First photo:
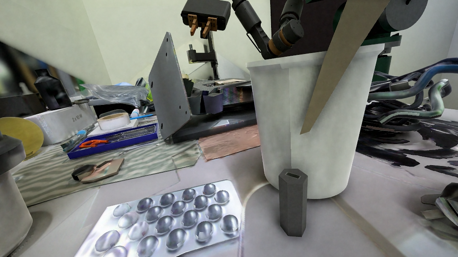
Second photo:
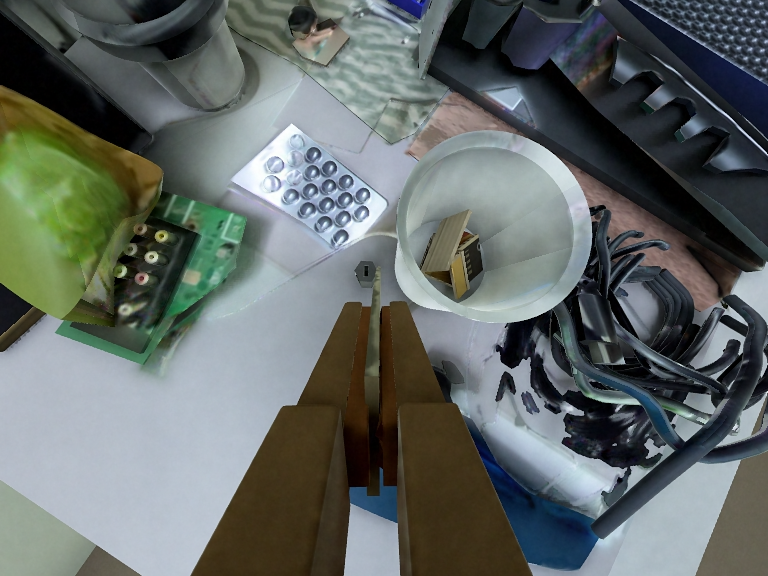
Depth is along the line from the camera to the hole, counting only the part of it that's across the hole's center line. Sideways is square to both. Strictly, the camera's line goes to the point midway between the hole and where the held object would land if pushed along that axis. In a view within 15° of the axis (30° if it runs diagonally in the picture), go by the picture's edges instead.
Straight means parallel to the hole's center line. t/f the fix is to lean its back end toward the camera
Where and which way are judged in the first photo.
false

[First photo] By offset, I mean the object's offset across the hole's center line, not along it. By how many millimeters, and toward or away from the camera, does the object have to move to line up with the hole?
6.6 mm toward the camera.

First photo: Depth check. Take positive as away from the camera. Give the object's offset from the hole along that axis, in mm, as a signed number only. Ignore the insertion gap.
+6.6

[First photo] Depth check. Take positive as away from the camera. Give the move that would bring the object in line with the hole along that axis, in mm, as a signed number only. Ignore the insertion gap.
-6.6

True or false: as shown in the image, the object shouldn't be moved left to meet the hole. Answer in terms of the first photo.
False

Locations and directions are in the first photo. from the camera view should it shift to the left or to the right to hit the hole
to the left

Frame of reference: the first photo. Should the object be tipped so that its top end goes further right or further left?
left
